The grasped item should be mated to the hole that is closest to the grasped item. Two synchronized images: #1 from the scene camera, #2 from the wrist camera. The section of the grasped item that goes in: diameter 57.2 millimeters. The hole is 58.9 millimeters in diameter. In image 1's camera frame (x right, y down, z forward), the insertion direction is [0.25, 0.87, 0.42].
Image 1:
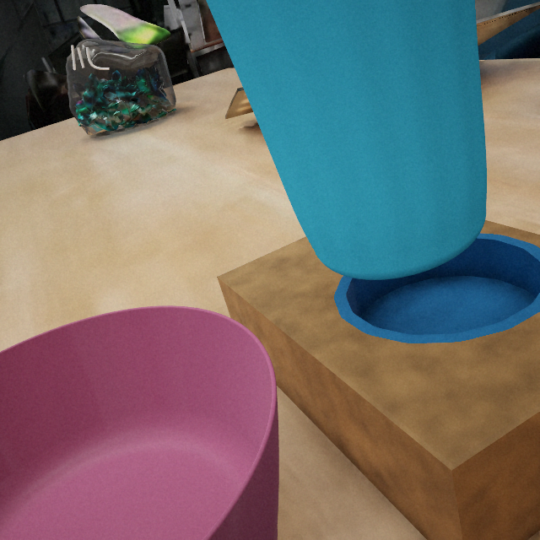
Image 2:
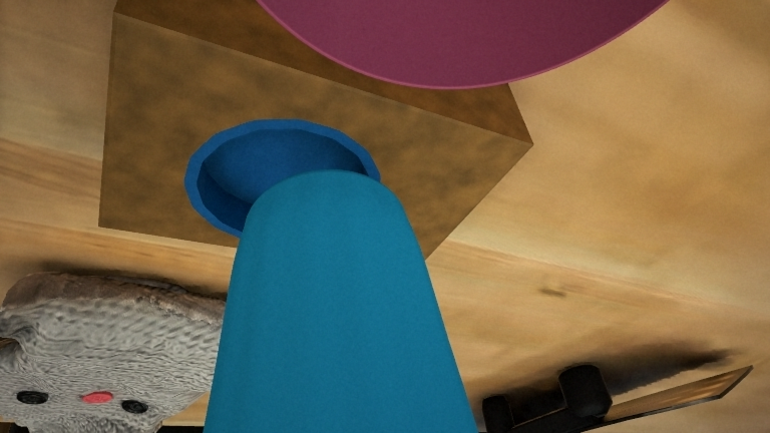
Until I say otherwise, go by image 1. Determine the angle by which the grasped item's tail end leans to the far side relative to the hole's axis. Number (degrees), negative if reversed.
-4
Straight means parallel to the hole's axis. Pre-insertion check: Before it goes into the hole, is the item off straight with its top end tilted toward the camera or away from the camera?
Its top end is tilted 4° toward the camera.
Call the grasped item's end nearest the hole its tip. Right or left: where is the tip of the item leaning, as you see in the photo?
right
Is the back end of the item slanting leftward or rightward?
It slants leftward.
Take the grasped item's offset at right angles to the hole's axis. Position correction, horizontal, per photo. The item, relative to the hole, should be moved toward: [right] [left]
Right
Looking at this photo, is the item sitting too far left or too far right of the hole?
It's sitting too far left.
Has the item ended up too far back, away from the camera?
Yes
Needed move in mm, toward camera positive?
9.1 mm
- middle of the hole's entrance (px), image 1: (440, 279)
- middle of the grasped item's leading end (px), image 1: (399, 238)
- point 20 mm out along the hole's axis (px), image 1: (431, 222)
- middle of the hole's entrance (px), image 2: (286, 191)
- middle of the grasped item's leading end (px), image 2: (326, 221)
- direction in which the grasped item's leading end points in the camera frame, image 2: [-0.13, -0.73, 0.67]
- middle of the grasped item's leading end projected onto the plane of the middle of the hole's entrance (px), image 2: (325, 193)
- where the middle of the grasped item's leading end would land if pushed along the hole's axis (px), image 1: (404, 271)
